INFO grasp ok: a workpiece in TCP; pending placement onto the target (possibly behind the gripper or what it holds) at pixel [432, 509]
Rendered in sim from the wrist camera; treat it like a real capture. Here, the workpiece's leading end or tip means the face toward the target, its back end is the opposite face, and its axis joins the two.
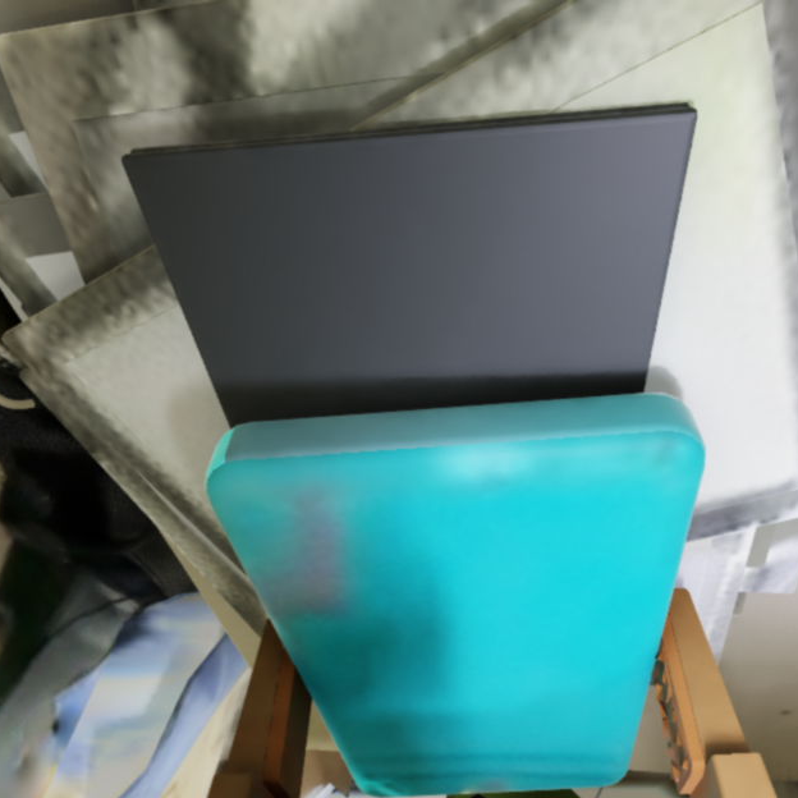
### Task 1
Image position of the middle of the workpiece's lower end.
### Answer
(473, 632)

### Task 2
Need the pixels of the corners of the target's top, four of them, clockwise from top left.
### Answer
(112, 154), (704, 106), (589, 683), (325, 667)

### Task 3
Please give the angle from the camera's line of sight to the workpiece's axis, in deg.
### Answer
52 degrees

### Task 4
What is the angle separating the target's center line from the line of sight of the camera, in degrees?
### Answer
45 degrees

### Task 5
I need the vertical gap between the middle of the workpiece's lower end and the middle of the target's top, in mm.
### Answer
10 mm

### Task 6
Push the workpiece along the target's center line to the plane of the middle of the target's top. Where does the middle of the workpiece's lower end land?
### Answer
(477, 594)

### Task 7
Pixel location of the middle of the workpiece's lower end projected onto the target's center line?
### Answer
(425, 549)

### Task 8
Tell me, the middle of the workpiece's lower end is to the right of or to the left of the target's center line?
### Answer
Right

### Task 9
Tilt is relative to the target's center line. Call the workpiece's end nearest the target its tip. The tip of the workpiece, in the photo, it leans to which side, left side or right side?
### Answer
left

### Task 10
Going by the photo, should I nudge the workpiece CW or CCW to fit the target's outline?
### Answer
Nudge it 3° CW.

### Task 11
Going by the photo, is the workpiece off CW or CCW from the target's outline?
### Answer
It's off 3° CCW.

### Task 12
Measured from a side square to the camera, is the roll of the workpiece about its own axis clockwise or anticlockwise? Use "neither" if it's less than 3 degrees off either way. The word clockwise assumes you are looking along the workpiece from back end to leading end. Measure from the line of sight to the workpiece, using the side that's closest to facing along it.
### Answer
Anticlockwise

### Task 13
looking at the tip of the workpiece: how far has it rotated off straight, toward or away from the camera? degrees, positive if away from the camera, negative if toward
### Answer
+3°

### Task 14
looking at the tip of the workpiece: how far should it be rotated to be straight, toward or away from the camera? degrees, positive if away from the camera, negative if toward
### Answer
-3°

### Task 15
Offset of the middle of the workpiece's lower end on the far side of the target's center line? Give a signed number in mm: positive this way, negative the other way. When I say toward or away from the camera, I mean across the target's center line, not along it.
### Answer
23

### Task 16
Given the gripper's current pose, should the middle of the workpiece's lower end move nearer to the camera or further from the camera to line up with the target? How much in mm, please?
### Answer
Nearer, 23 mm
